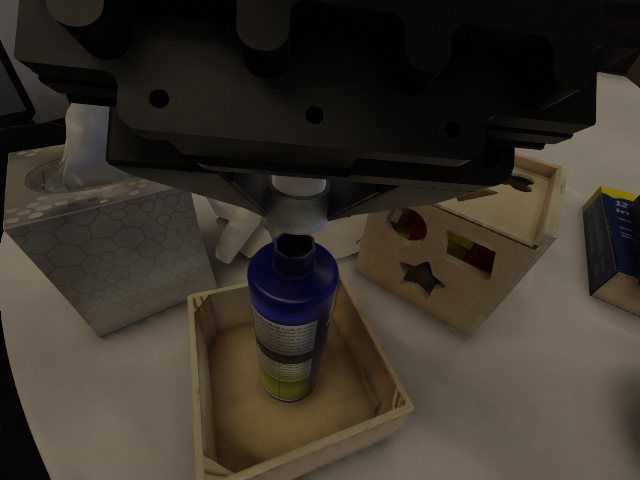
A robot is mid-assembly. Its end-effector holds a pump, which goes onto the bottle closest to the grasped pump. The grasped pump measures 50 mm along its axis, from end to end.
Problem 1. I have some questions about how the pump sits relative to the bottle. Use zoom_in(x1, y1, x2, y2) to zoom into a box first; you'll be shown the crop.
zoom_in(230, 160, 360, 290)
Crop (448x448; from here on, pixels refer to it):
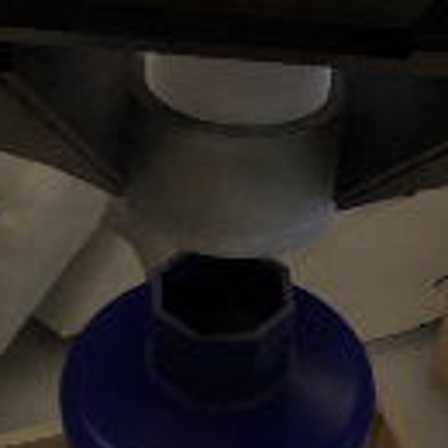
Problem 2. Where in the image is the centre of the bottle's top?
[222, 289]
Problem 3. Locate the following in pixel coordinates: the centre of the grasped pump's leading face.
[230, 194]
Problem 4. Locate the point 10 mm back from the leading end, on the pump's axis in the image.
[235, 128]
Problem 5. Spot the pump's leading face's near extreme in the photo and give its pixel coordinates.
[228, 259]
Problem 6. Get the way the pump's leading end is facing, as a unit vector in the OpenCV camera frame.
[-0.10, 0.78, 0.62]
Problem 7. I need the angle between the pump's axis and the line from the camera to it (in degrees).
56.1
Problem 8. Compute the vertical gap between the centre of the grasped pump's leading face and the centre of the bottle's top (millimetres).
20.0
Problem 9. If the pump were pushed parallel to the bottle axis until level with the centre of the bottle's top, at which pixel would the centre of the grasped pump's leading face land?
[226, 303]
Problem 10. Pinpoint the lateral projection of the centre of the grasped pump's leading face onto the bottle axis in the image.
[226, 181]
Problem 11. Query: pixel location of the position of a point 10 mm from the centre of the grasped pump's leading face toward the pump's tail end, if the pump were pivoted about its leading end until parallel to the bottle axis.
[233, 131]
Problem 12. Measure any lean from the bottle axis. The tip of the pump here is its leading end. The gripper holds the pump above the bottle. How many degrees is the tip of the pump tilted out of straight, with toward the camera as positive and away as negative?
+4.2°
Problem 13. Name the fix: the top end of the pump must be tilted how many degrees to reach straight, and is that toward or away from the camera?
4.2 degrees toward the camera
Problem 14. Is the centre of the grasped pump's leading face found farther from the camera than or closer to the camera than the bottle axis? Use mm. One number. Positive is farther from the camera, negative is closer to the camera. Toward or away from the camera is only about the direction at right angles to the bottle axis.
-2.9
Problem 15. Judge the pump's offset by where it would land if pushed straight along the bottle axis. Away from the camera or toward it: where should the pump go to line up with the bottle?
Away from it
